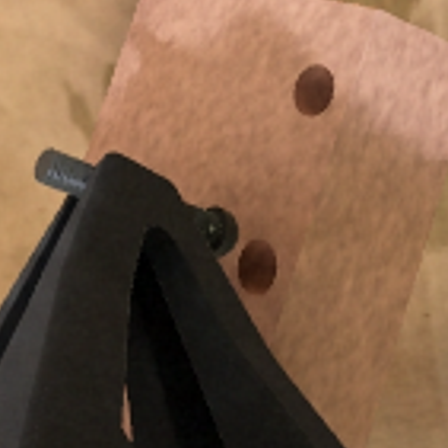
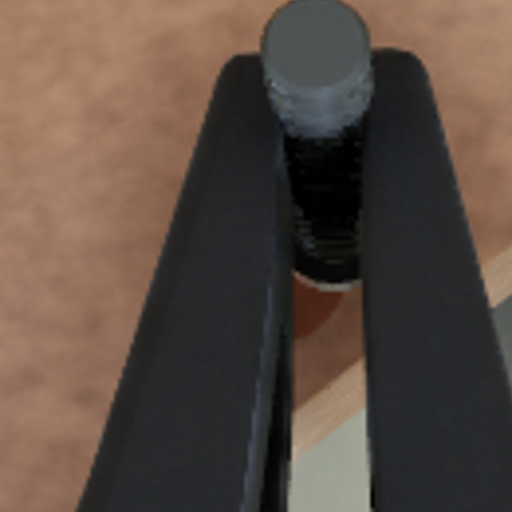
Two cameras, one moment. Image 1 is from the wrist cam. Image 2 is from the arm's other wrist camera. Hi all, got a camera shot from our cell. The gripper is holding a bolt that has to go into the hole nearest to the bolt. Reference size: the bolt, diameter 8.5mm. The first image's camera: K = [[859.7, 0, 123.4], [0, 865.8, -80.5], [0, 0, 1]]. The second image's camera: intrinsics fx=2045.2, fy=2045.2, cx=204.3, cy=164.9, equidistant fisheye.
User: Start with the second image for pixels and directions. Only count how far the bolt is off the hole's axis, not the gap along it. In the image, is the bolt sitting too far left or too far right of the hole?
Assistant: Right

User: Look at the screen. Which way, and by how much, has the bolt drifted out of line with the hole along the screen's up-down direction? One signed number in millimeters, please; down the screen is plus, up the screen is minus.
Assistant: -1.0 mm

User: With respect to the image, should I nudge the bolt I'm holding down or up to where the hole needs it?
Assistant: down

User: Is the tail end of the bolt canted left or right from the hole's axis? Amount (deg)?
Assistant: Right, 3°

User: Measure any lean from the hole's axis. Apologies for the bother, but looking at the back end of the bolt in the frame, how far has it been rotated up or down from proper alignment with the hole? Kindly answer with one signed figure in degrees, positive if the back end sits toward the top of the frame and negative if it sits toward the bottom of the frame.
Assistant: +6°

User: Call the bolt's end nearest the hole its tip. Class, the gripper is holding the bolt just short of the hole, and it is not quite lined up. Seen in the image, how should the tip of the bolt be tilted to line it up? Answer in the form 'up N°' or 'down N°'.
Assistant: up 6°

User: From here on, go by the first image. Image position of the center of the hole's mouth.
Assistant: [256, 266]

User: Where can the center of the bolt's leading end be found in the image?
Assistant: [226, 236]

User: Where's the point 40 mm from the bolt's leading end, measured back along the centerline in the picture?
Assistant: [48, 166]

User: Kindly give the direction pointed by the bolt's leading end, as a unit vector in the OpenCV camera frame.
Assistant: [0.78, 0.44, 0.45]

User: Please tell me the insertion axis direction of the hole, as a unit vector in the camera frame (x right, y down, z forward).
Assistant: [0.79, 0.35, 0.51]

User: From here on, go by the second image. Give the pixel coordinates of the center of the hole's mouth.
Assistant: [278, 275]

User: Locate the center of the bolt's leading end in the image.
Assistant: [336, 238]

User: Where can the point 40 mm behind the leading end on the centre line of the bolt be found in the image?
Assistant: [315, 49]

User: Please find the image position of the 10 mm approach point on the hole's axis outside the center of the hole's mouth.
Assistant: [264, 257]

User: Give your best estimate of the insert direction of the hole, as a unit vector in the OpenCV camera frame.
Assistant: [0.13, 0.18, 0.97]

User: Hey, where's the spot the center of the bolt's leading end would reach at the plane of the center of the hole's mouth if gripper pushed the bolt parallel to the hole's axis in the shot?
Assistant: [347, 261]

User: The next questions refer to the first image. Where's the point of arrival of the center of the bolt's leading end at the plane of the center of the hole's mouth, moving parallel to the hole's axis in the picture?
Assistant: [273, 246]

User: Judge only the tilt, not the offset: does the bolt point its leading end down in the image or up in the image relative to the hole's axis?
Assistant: Down
